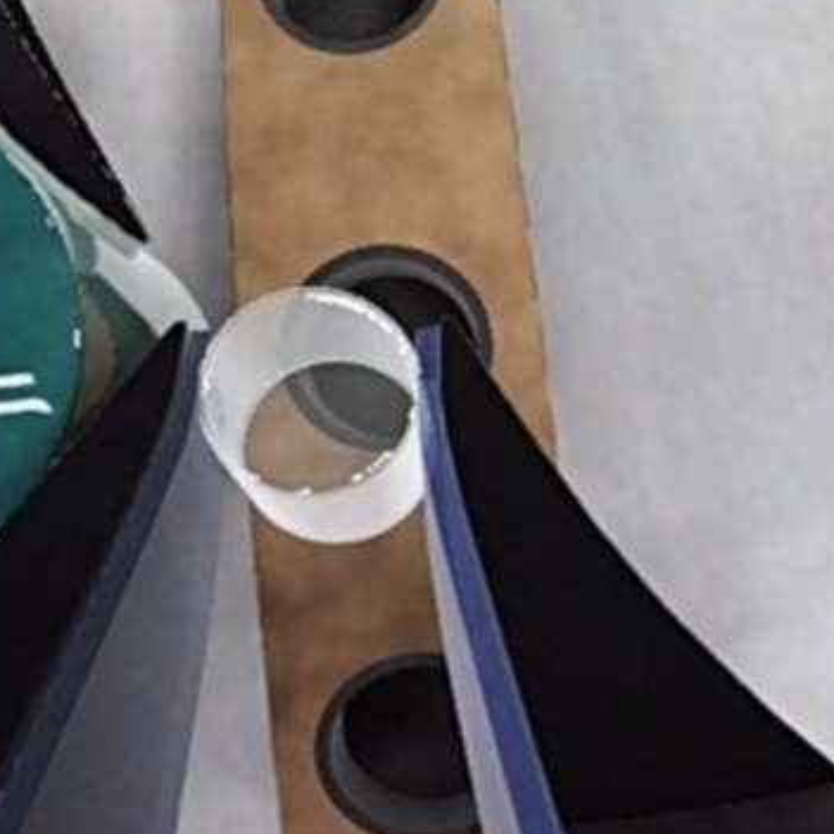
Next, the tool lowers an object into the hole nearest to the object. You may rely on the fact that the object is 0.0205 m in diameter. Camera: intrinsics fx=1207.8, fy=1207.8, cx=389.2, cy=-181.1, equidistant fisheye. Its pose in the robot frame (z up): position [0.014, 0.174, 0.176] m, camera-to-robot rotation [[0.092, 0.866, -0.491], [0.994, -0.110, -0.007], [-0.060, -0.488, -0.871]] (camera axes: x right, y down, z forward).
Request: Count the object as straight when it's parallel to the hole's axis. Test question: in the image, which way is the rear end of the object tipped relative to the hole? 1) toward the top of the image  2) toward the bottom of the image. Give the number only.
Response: 1

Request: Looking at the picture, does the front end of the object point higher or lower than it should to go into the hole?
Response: lower

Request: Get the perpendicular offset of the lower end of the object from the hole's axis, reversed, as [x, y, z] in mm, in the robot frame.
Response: [-11.4, 5.2, 0.0]

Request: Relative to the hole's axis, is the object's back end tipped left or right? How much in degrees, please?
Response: 0.1° right

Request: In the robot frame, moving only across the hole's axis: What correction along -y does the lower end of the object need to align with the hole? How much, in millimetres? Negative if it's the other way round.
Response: -5.2

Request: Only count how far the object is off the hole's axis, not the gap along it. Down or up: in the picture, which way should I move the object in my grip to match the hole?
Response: up

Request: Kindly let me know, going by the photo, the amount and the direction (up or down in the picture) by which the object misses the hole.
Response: Down, 11.9 mm

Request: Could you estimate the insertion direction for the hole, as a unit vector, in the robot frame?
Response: [0.00, 0.00, -1.00]
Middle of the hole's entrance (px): [385, 347]
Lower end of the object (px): [336, 447]
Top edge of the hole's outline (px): [385, 258]
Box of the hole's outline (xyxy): [292, 258, 478, 438]
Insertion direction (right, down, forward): [0.06, 0.49, 0.87]
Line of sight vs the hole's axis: 5.5°

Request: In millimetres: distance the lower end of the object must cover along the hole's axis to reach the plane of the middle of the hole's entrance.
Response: Can't tell exactly from nearly end-on: probably 5 to 20 mm. A side view would settle it.
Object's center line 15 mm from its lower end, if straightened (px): [319, 448]
